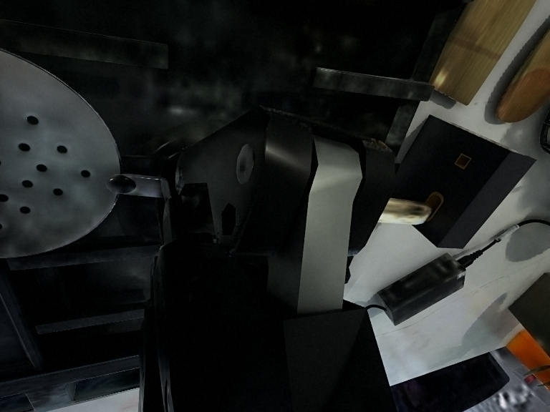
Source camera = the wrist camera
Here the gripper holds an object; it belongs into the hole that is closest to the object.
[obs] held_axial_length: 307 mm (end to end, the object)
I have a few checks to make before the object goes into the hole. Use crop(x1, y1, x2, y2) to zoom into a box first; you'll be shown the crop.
crop(350, 180, 450, 280)
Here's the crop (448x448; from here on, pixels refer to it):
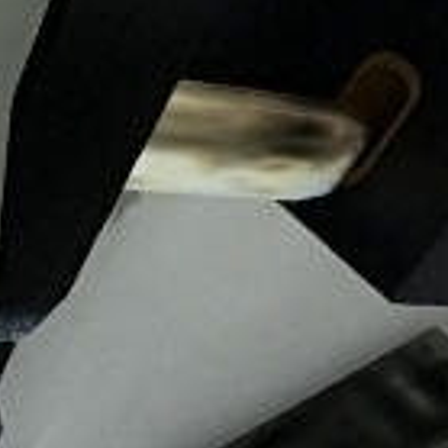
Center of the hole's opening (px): [362, 119]
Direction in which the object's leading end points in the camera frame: [0.86, 0.08, 0.51]
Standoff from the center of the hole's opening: 1 mm
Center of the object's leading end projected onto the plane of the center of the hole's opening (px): [343, 154]
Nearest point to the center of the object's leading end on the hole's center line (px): [358, 118]
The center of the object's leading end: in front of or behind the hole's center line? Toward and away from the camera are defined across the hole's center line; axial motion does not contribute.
Behind
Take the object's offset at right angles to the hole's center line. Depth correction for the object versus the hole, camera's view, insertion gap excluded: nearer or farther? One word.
nearer
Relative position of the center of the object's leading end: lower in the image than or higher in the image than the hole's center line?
Lower
